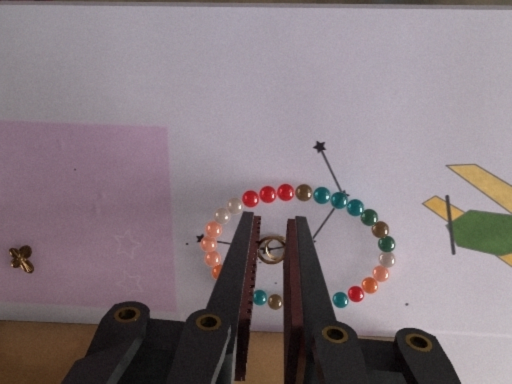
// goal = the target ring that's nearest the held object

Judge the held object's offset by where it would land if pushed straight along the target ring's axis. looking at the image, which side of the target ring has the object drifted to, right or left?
left
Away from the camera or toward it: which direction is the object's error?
Toward the camera.
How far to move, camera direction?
9.7 mm away from the camera.
